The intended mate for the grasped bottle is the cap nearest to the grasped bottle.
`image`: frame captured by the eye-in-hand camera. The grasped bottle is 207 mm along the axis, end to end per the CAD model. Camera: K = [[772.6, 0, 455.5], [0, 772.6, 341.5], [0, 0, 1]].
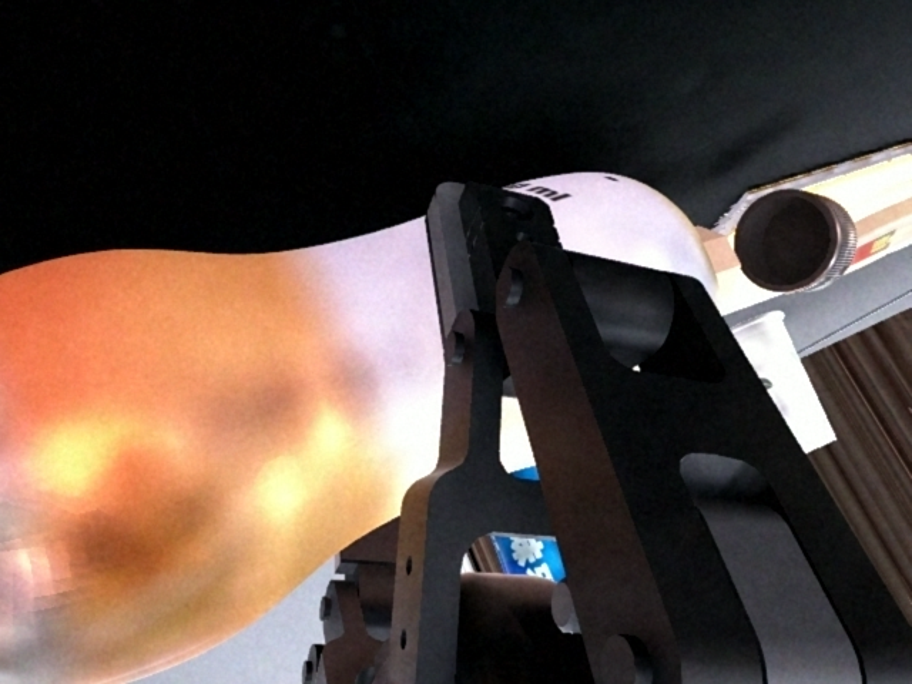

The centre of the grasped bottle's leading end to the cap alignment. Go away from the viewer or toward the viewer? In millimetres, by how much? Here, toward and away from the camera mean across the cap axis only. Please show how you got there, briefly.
Leading end at (702, 266), cap at (783, 241)
Gap along the axis ≈ 11.2 mm
Pushed straight in, it lands at (719, 267)
Its miss has a component of 59.4 px away from the viewer
Scale that way ≈ 3.18 px/mm
Offset = 59.4 / 3.18 = 18.7 mm
=> toward, 18.7 mm

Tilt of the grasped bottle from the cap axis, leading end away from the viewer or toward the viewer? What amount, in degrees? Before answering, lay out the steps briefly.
Leading end at (702, 266)
50 mm back along its center line: (599, 299)
If it were straight, that would be at (613, 261)
The difference has a component of 11.5 px away from the viewer
At about 3.25 px/mm, that's 11.5 / 3.25 = 3.5 mm
Its back end leans asin(3.5 / 50) = 4° that way, so its leading end points toward the viewer
=> toward, 4°

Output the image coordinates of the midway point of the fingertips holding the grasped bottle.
(423, 337)

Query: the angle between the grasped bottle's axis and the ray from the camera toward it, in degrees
33°

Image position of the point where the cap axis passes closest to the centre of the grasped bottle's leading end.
(767, 239)
